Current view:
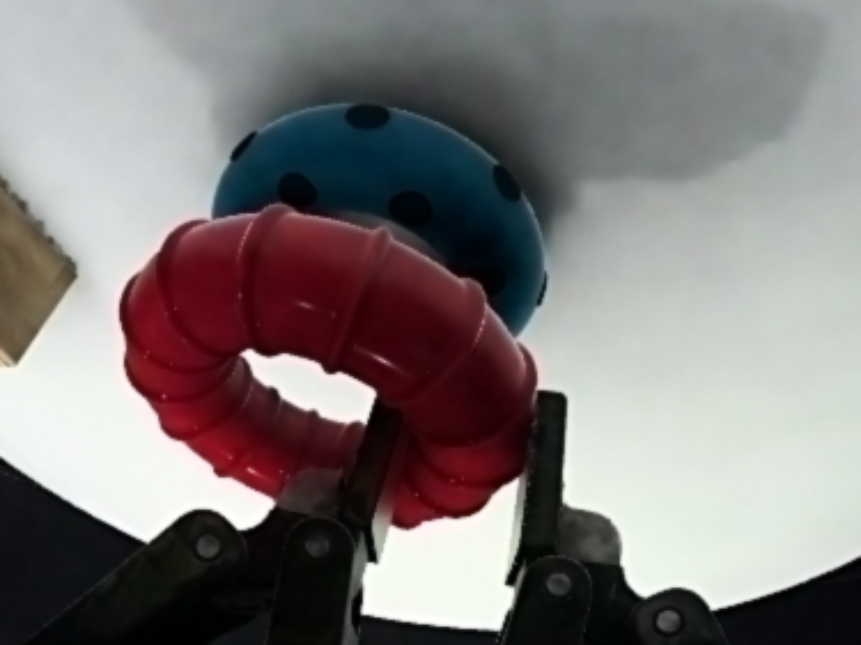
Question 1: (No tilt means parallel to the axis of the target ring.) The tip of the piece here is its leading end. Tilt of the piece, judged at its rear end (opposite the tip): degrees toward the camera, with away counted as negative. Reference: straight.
3°
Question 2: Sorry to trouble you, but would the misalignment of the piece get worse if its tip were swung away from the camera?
Yes
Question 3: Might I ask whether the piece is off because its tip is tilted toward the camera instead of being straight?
No
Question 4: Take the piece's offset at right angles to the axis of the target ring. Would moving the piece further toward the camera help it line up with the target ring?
No
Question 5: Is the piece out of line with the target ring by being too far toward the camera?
Yes
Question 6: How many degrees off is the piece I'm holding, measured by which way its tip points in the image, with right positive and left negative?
2°
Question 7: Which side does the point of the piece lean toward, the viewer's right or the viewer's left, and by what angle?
The viewer's right, 2°
